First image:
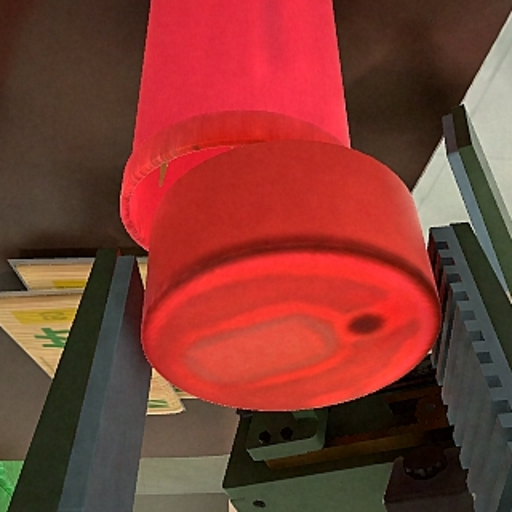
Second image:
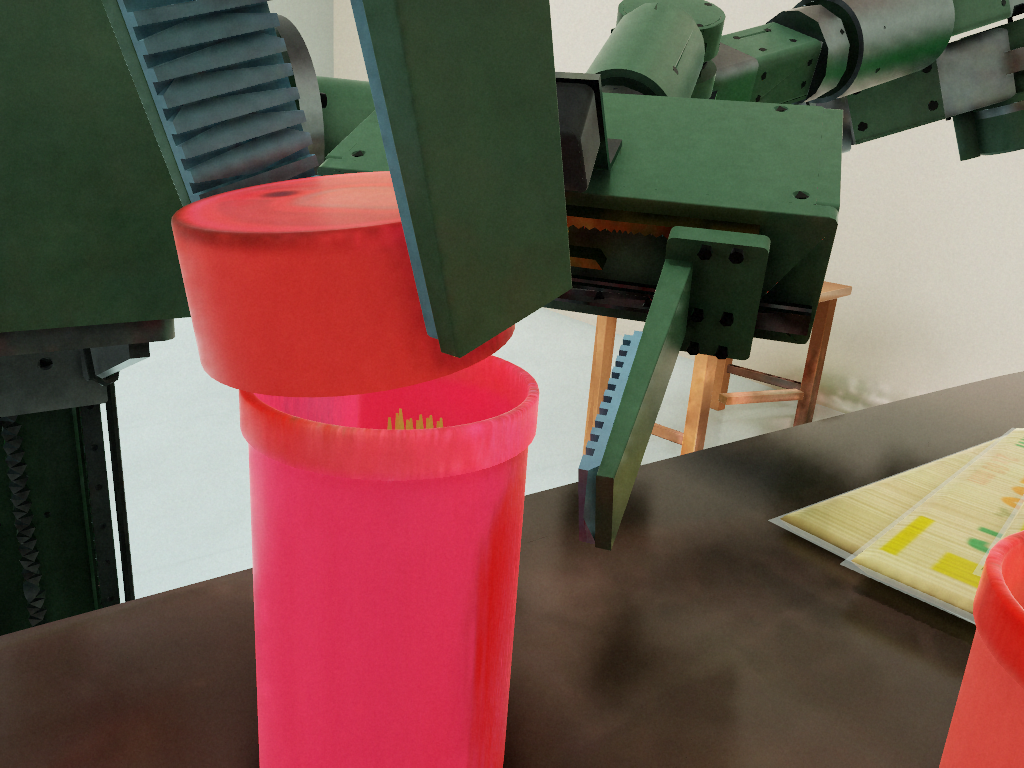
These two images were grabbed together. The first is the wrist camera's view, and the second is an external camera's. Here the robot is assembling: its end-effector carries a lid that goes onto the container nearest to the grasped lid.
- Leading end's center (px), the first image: (286, 241)
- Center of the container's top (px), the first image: (244, 218)
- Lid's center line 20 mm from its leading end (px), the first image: (293, 329)
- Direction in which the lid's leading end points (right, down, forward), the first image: [-0.08, -0.70, 0.70]
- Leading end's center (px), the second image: (362, 332)
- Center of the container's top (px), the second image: (393, 378)
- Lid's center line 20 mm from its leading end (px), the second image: (345, 212)
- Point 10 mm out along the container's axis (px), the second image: (395, 318)
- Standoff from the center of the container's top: 5.9 mm
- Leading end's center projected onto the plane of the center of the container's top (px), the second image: (362, 365)
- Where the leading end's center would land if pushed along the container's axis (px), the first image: (285, 215)
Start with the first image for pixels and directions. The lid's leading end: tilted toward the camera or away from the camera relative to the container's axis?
Away
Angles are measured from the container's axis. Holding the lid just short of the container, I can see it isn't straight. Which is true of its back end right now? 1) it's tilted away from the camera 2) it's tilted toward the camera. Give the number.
2
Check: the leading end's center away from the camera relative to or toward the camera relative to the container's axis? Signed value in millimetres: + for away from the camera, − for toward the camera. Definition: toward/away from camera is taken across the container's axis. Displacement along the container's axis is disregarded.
-0.5
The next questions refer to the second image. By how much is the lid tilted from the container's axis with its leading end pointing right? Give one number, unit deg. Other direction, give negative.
8
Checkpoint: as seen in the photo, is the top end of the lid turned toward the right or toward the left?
left
